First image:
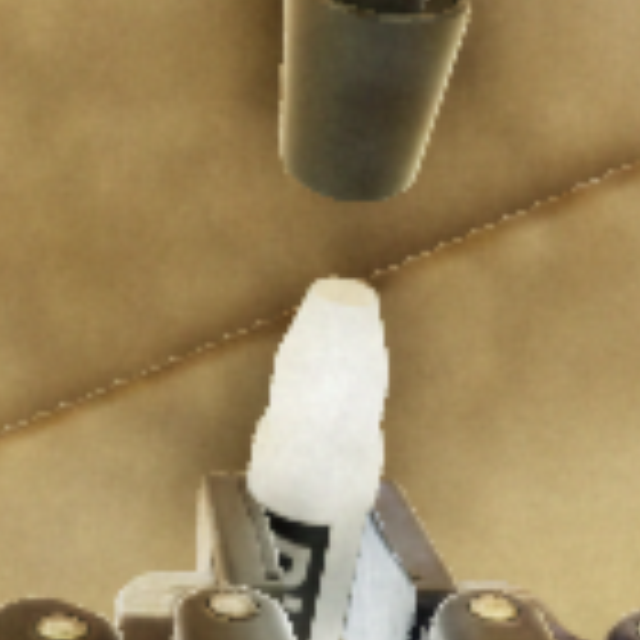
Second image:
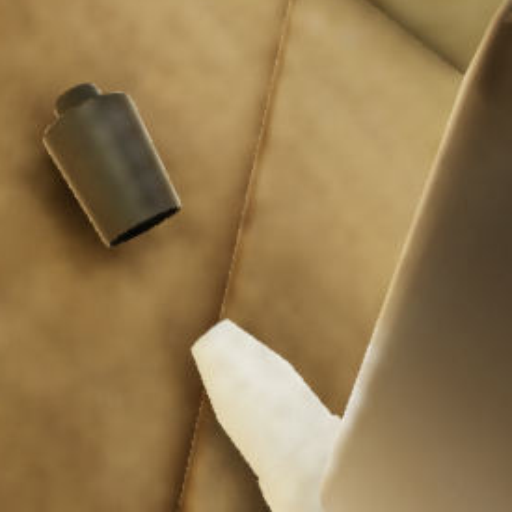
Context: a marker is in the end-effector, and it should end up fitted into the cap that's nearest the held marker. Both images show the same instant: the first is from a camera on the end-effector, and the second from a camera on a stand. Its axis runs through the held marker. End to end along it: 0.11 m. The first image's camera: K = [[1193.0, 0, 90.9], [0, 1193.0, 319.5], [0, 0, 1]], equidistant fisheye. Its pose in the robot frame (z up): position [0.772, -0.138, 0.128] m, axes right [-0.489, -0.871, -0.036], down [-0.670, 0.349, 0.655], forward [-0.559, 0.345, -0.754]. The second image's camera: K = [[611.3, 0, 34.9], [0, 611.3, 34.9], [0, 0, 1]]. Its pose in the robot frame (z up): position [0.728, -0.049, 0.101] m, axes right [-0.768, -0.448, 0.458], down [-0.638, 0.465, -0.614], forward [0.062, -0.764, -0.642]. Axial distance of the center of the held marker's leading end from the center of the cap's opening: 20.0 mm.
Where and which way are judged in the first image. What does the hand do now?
Swing the marker's rear end 3° left and 15° farther from the camera, pivoting on its leading end. Move the marker 2 mm left and 2 mm closer to the camera. Then slide it straight in.
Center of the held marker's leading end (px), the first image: (343, 291)
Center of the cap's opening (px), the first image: (348, 161)
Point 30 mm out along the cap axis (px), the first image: (308, 359)
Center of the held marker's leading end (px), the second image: (209, 334)
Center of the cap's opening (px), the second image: (143, 225)
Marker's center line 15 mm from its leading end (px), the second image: (277, 422)
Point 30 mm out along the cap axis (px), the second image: (239, 403)
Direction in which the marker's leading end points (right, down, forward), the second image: [-0.52, -0.60, 0.60]
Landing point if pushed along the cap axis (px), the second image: (149, 224)
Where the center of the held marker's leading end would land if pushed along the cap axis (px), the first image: (372, 154)
